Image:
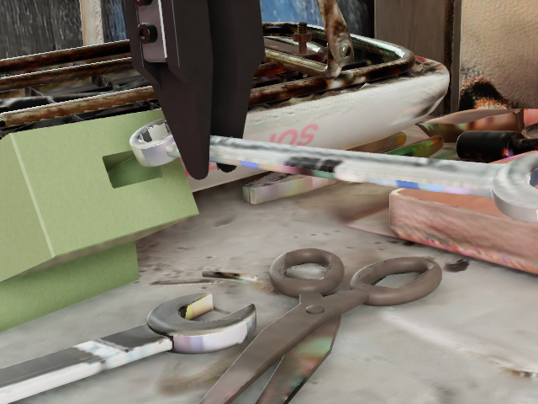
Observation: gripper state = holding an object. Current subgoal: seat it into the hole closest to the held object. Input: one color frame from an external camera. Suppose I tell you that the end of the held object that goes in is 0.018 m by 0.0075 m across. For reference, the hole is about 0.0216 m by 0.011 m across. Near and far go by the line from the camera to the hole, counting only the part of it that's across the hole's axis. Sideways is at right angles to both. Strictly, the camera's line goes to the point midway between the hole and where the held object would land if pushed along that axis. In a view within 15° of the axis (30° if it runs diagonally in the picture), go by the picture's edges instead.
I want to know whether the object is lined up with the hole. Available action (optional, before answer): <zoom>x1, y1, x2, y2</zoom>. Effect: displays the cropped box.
<zoom>30, 0, 320, 290</zoom>
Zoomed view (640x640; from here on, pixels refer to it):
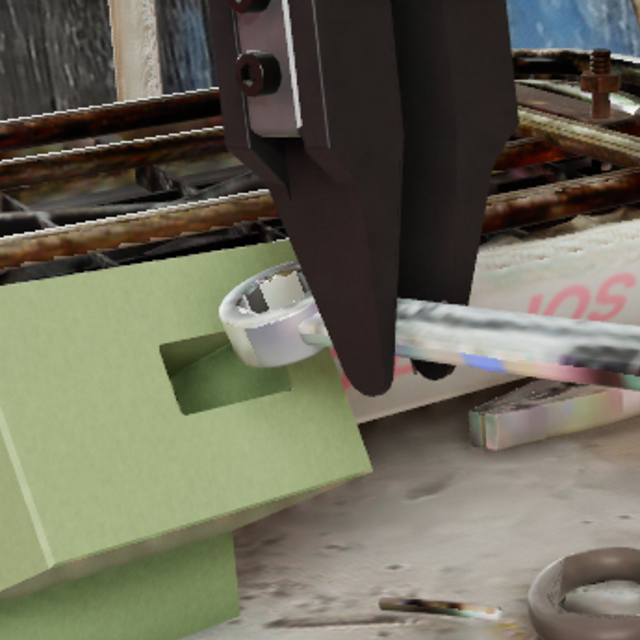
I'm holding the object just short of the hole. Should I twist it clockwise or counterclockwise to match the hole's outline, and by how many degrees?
Clockwise, 23 degrees.
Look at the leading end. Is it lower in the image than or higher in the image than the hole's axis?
higher
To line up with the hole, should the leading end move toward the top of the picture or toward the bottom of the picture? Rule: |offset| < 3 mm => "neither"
down
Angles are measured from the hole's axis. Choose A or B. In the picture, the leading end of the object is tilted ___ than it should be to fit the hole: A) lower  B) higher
B
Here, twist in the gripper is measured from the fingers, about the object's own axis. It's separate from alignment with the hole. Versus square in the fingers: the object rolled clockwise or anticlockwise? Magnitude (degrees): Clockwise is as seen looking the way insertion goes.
anticlockwise, 22°
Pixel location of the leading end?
(245, 307)
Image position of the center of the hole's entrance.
(227, 367)
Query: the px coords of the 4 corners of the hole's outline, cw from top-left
(156, 345), (270, 321), (294, 389), (182, 416)
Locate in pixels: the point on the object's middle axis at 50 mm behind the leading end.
(504, 336)
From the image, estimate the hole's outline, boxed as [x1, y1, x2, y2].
[156, 321, 294, 416]
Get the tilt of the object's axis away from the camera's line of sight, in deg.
41°
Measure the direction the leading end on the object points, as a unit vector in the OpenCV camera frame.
[-0.77, -0.12, 0.63]
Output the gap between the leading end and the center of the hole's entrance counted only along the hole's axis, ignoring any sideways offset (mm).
8 mm
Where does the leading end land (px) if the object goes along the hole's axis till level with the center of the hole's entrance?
(214, 325)
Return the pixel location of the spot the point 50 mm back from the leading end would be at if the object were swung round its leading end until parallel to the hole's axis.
(467, 180)
